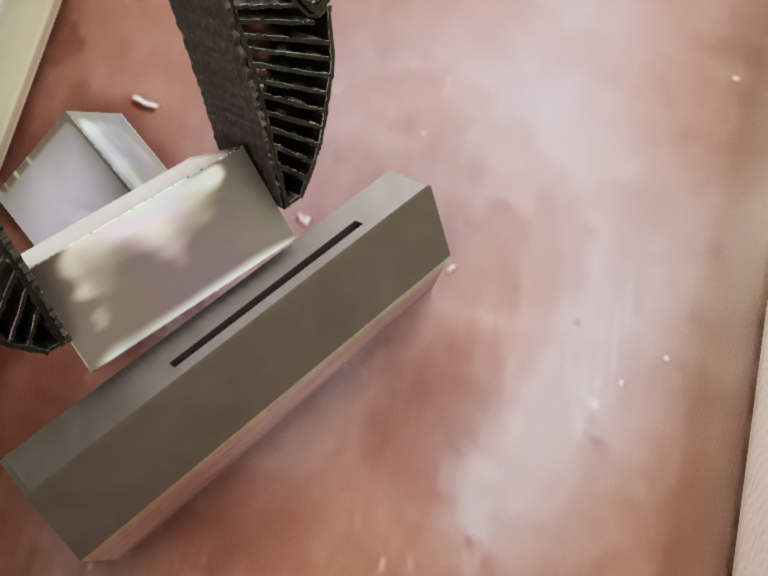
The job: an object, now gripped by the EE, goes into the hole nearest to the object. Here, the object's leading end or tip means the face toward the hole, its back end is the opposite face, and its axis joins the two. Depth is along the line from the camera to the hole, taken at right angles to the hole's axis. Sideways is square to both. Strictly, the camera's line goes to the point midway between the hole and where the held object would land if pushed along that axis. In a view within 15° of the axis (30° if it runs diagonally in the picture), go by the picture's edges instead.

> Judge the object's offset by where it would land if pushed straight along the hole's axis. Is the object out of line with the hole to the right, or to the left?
left
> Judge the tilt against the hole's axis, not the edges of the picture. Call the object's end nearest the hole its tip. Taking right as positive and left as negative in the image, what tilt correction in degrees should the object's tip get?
-3°
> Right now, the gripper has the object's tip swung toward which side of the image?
Right
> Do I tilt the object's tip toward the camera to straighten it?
No.
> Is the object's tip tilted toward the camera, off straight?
Yes.
